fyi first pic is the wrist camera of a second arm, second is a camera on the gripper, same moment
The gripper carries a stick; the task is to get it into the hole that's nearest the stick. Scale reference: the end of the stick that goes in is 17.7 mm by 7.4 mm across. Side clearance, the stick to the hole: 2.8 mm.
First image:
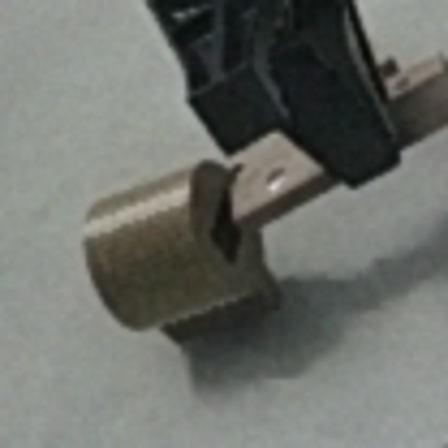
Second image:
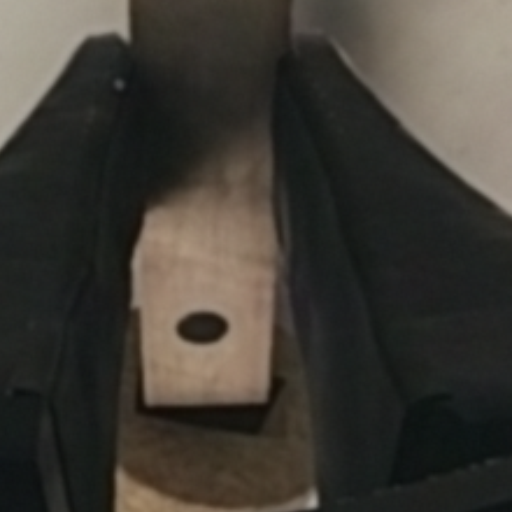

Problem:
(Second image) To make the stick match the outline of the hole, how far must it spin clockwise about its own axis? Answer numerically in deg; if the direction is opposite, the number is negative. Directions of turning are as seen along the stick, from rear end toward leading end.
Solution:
5
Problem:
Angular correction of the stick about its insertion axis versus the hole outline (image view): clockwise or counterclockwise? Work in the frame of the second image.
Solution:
clockwise
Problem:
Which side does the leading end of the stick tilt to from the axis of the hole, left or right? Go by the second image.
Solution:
right
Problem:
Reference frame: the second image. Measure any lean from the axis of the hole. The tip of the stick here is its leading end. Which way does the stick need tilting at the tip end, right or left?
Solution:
Left
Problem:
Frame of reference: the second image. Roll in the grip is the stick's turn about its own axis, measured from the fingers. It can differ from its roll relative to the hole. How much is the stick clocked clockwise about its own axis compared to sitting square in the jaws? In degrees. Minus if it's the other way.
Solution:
0
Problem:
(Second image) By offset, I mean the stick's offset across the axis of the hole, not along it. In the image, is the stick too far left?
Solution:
Yes
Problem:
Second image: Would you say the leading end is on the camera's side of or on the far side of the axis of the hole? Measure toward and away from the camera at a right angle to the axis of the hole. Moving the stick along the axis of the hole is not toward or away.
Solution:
camera's side
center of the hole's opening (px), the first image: [228, 226]
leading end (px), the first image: [237, 211]
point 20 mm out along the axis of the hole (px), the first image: [276, 209]
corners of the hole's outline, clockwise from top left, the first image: [224, 186], [246, 217], [232, 268], [210, 236]
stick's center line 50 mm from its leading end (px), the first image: [363, 142]
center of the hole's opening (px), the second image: [213, 396]
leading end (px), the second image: [206, 387]
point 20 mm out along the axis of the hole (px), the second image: [248, 316]
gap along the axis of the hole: 5 mm
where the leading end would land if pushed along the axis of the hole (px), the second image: [198, 406]
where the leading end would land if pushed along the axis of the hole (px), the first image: [225, 216]
